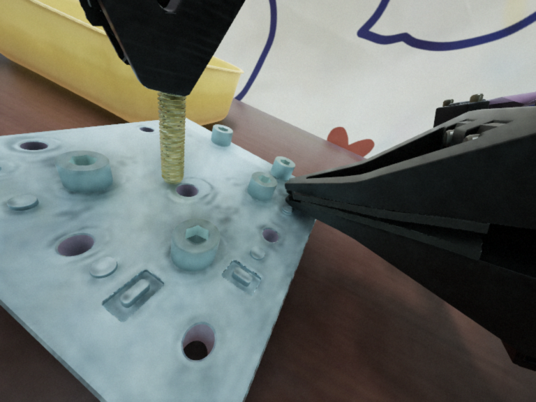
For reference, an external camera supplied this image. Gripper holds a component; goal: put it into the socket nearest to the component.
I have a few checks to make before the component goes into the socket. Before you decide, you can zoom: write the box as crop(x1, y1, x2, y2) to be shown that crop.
crop(100, 100, 230, 230)
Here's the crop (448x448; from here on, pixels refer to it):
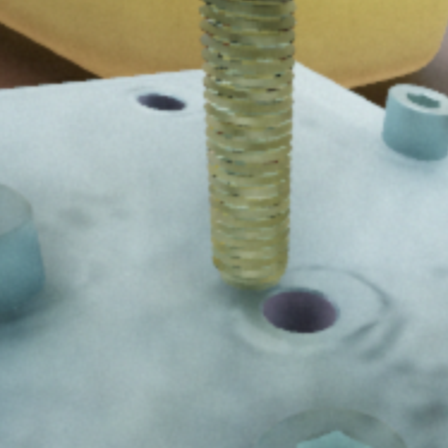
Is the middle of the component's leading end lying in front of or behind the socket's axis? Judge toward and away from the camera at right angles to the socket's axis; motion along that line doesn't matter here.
behind
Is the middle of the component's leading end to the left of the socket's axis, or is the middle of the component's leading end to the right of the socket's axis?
left
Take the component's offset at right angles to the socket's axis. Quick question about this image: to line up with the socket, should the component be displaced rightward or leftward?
It should be displaced rightward.
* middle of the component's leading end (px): [253, 276]
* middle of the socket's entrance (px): [300, 309]
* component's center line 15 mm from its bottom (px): [252, 158]
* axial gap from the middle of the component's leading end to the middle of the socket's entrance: 1.6 mm
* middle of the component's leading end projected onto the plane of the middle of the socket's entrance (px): [252, 287]
